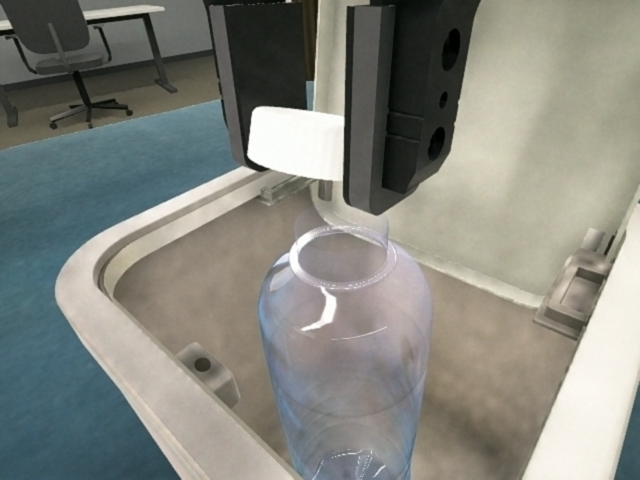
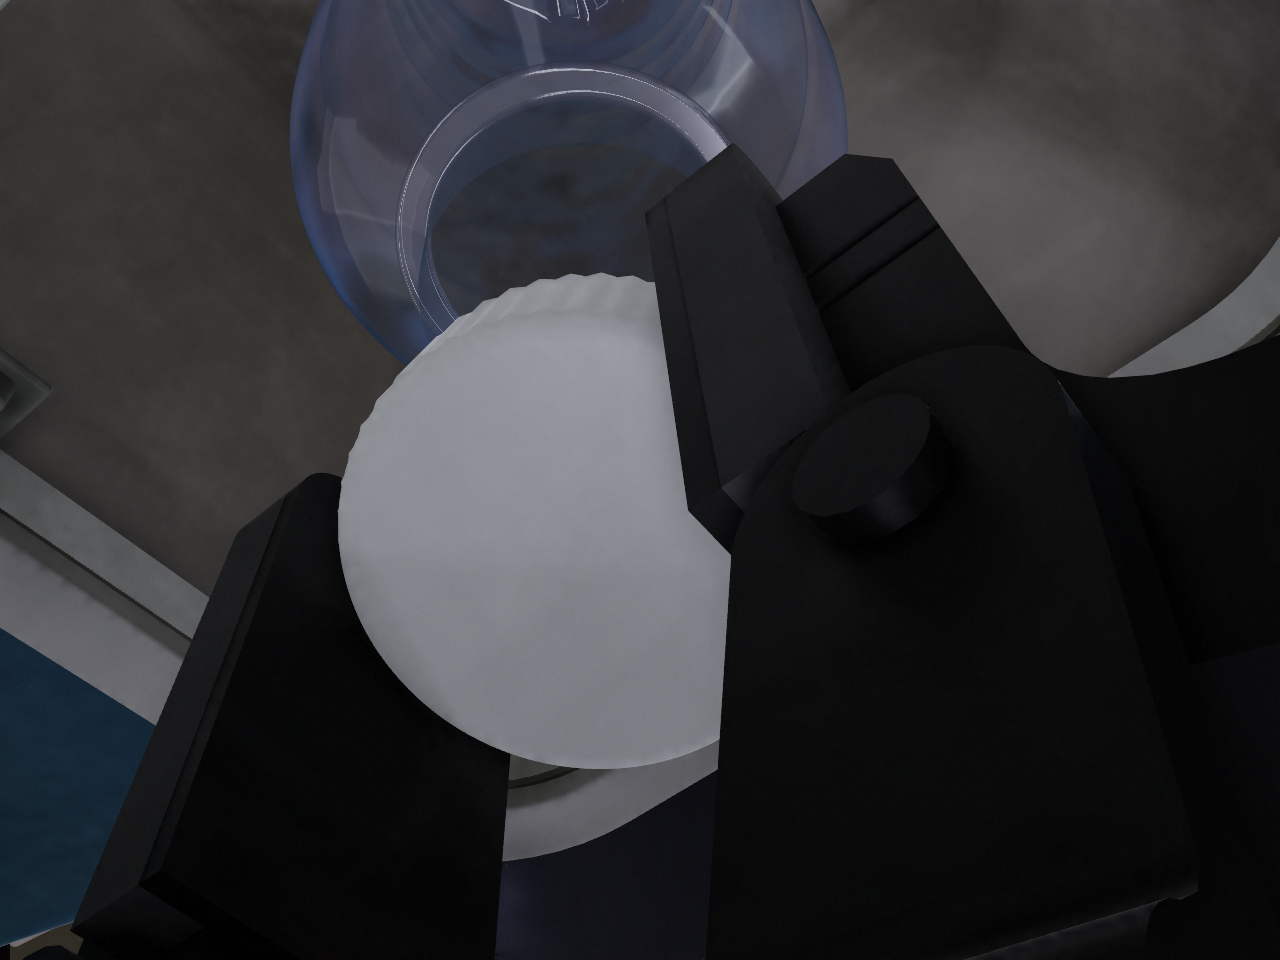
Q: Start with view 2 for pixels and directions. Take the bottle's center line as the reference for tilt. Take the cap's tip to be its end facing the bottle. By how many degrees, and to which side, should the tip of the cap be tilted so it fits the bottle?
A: 10° to the left
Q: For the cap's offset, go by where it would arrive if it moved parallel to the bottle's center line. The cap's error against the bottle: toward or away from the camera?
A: Away
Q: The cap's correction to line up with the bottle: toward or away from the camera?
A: Toward
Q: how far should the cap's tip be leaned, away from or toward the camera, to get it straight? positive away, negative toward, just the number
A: -15°
